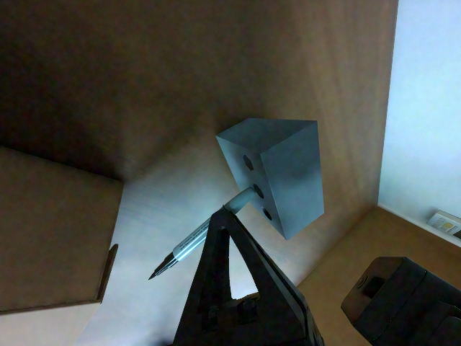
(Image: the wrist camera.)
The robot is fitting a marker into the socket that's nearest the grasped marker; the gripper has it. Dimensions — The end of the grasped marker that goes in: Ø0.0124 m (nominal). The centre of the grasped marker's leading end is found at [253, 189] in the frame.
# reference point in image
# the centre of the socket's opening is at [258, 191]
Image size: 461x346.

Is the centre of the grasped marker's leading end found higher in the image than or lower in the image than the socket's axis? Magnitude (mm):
3.5 mm higher
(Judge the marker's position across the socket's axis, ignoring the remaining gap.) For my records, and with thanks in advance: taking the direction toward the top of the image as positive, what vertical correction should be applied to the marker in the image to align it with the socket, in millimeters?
-3.5 mm
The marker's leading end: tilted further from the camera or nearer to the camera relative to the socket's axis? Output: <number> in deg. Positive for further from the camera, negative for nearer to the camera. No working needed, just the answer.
-14
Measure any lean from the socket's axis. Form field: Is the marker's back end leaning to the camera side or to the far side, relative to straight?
The back end leans 14° to the far side.
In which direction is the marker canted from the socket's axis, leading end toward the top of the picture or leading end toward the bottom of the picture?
Up
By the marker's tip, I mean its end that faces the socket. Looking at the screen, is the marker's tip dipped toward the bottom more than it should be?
No
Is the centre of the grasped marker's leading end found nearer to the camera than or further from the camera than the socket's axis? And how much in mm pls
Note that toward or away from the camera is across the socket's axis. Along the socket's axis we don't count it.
Can't tell exactly from this view: probably between 4.0 mm nearer and 9.0 mm further. A closer look or another angle would help.
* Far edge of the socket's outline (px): [256, 192]
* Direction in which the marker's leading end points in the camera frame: [0.75, -0.66, -0.03]
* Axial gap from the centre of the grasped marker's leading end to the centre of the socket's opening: 2.8 mm
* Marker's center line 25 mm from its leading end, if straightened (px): [228, 205]
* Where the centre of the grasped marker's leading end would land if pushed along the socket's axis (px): [256, 187]
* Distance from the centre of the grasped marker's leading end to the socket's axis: 3.5 mm
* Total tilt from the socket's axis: 16°
